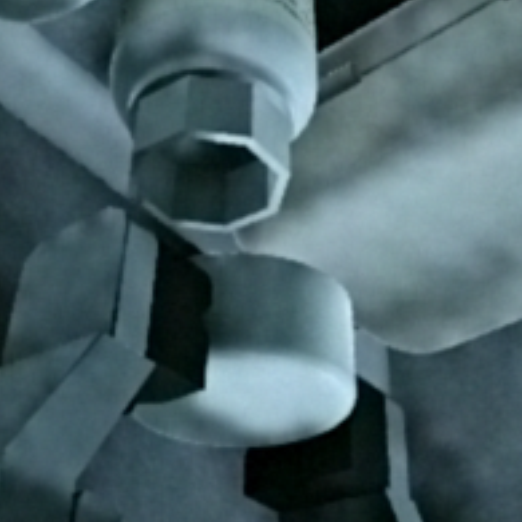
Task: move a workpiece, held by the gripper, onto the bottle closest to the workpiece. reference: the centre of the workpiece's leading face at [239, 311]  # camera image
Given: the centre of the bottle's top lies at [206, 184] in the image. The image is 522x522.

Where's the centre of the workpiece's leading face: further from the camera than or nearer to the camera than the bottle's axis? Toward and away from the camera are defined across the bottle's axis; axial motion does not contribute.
Further

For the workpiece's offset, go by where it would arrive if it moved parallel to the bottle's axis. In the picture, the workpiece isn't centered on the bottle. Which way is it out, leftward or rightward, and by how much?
Rightward, 5 mm

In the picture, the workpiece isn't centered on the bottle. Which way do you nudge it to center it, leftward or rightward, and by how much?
Leftward, 5 mm
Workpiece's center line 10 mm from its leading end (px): [237, 378]
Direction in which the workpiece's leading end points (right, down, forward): [0.02, -0.67, 0.74]
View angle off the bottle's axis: 52 degrees
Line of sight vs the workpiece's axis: 60 degrees
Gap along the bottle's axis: 20 mm
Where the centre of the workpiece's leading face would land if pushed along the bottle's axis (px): [242, 192]
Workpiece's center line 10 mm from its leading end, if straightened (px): [237, 377]
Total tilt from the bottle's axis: 0 degrees
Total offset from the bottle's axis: 5 mm
